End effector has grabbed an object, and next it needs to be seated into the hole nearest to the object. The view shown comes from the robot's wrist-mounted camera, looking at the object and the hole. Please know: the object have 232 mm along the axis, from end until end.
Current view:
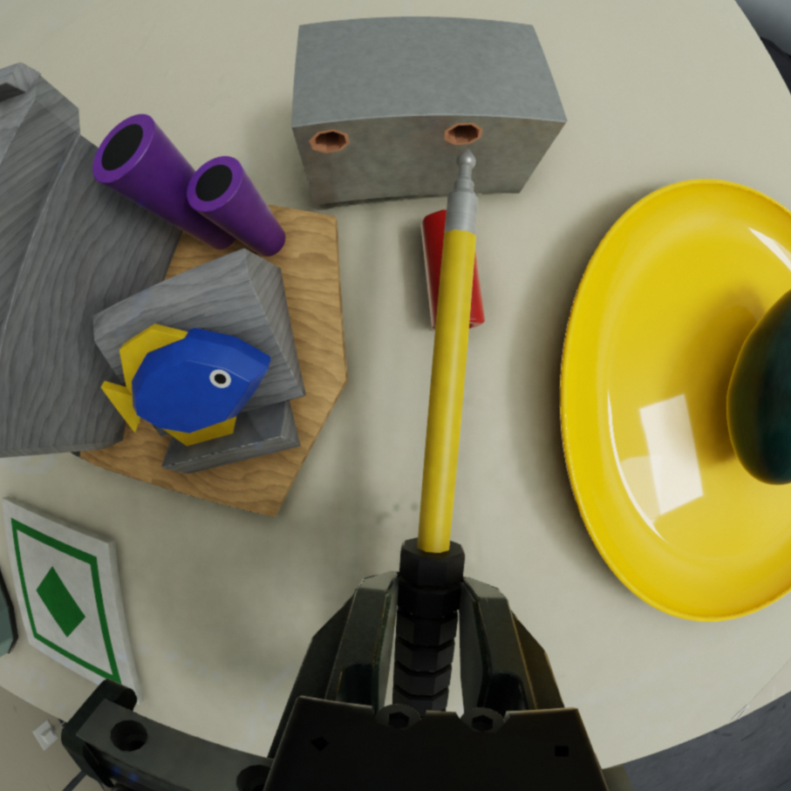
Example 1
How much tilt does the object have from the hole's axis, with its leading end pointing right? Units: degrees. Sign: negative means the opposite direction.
12
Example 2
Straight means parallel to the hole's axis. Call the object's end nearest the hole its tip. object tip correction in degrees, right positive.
-12
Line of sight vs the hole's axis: 54°
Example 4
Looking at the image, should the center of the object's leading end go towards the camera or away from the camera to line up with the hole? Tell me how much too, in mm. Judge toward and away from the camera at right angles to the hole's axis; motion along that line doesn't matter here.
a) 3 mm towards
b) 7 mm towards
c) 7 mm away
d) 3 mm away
d
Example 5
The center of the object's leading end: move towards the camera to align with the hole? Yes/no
No
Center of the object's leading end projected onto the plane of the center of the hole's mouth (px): (463, 129)
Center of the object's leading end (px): (466, 149)
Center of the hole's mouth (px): (463, 134)
